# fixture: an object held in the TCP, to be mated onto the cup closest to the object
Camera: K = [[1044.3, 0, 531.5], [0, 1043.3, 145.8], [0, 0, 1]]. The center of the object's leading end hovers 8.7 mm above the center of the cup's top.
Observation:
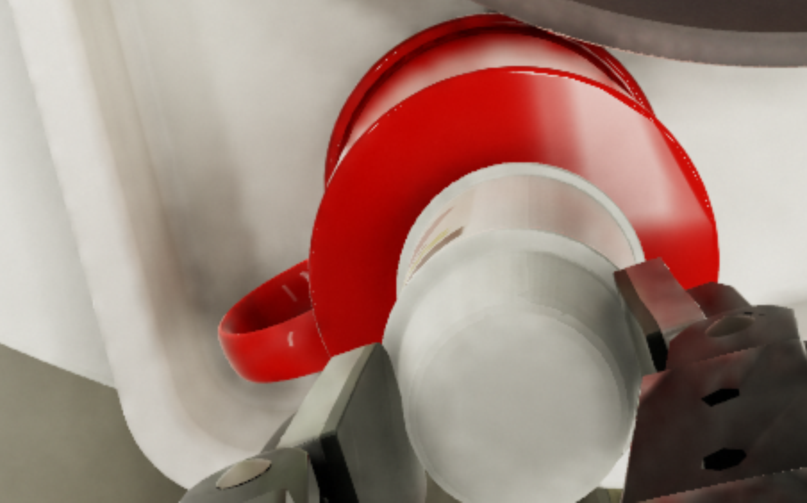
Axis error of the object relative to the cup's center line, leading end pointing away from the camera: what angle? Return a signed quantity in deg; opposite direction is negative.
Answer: +7

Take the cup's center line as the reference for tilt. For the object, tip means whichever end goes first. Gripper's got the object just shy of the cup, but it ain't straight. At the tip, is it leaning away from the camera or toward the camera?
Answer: Away

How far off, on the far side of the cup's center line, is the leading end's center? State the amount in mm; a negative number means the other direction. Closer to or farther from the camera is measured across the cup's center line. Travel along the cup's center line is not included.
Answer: -0.2

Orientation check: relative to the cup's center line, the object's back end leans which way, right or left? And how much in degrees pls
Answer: 4 degrees left

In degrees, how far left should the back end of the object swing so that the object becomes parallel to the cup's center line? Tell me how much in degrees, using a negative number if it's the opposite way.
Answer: -4

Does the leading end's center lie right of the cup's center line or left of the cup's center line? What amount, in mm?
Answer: 0.3 mm right
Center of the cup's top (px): [517, 272]
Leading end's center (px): [522, 285]
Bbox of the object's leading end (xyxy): [398, 161, 647, 406]
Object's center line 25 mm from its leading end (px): [521, 319]
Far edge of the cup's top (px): [565, 458]
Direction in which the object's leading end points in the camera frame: [0.00, -0.09, 1.00]
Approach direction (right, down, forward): [-0.09, -0.18, 0.98]
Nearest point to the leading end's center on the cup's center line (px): [521, 286]
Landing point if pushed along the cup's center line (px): [519, 271]
